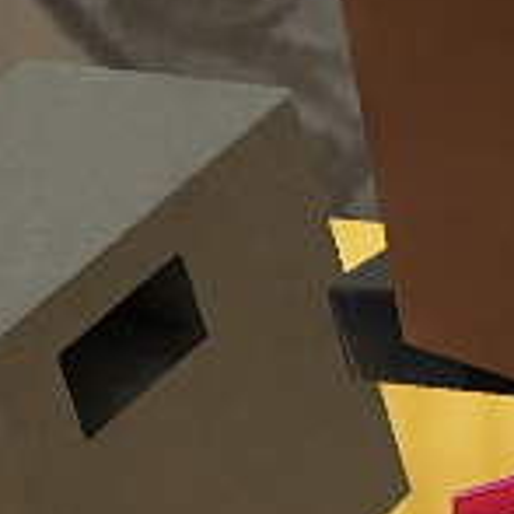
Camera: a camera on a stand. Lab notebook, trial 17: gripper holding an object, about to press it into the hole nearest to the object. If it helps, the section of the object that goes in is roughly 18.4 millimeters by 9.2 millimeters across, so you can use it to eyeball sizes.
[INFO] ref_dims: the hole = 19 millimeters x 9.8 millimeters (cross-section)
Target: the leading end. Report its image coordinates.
[397, 290]
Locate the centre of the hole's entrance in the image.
[133, 345]
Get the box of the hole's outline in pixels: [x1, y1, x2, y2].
[56, 250, 208, 443]
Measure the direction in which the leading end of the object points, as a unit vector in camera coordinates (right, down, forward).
[-0.64, -0.03, 0.76]
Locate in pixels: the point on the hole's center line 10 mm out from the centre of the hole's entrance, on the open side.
[213, 359]
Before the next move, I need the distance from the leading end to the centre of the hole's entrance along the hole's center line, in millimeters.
30 mm
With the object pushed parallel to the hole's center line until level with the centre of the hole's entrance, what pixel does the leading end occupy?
[148, 251]
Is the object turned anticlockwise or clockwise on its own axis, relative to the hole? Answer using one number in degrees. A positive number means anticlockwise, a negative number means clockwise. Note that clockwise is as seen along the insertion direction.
-7
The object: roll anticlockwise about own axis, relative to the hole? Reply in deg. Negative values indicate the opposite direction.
-7
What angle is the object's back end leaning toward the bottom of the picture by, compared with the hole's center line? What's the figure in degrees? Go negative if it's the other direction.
-3
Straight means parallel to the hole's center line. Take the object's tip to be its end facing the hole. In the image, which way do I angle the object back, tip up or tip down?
Tip up
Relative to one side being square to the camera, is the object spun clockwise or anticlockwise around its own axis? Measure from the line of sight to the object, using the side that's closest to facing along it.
anticlockwise
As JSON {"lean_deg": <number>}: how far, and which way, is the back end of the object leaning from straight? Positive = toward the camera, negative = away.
{"lean_deg": 4}
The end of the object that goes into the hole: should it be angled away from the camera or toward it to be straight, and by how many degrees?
Toward the camera, 4°
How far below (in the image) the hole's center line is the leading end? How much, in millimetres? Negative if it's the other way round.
-9
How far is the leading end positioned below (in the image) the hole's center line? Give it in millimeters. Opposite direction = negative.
-9
